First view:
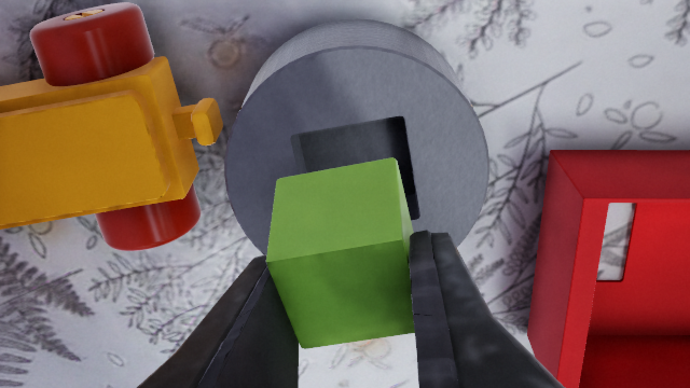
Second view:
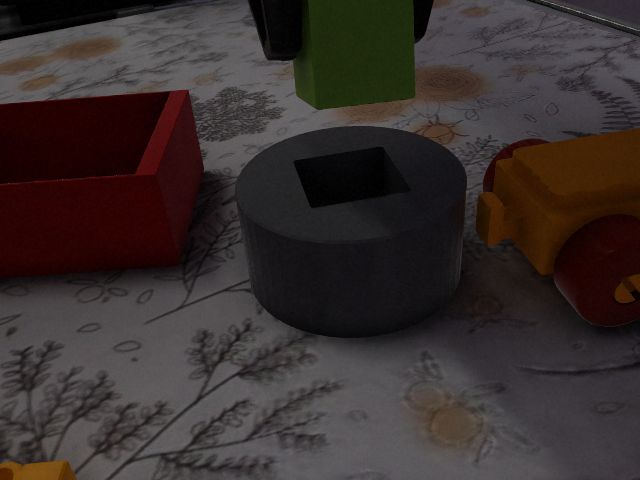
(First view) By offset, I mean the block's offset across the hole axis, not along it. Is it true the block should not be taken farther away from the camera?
No

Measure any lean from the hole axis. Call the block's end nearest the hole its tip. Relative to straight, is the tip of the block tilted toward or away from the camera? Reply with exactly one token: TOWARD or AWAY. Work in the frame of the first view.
TOWARD

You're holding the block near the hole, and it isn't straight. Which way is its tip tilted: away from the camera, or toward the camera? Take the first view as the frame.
toward

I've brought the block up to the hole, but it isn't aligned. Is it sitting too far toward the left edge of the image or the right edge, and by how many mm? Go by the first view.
The left edge, 2 mm

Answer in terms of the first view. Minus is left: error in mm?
-2 mm

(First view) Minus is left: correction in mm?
2 mm

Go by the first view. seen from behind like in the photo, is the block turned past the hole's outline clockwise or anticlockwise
anticlockwise

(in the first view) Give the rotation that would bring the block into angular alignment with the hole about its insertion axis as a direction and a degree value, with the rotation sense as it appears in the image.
clockwise 2 deg
